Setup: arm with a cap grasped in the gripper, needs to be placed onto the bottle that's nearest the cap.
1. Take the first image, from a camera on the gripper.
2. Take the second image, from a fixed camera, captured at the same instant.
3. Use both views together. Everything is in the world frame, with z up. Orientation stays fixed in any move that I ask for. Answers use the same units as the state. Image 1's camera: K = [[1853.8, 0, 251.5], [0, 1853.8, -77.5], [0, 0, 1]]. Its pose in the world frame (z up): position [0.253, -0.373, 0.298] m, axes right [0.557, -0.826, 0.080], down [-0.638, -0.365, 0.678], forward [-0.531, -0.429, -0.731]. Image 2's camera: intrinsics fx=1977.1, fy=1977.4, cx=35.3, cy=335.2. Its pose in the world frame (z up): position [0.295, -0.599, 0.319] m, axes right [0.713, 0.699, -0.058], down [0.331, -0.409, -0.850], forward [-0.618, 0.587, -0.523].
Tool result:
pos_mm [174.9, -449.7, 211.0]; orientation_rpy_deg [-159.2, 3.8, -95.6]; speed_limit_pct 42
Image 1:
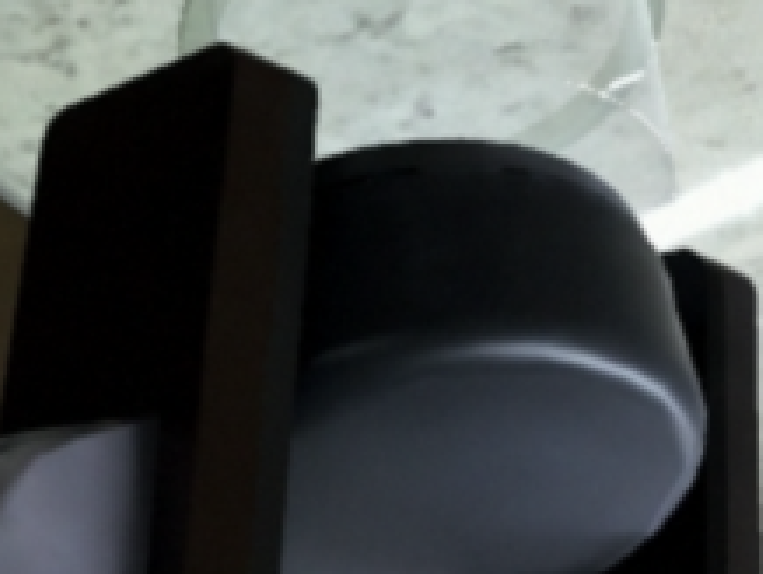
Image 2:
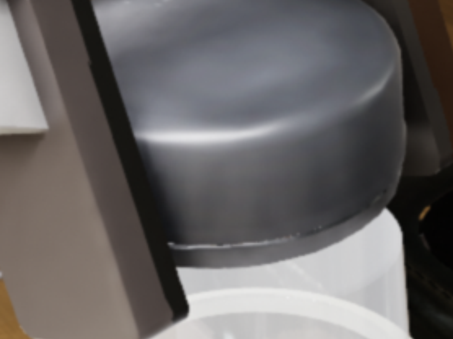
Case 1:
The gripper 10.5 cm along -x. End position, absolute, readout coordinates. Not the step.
[69.9, -449.7, 211.0]
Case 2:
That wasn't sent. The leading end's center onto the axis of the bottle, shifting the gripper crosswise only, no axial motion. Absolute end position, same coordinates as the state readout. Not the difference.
[182.6, -452.3, 211.0]
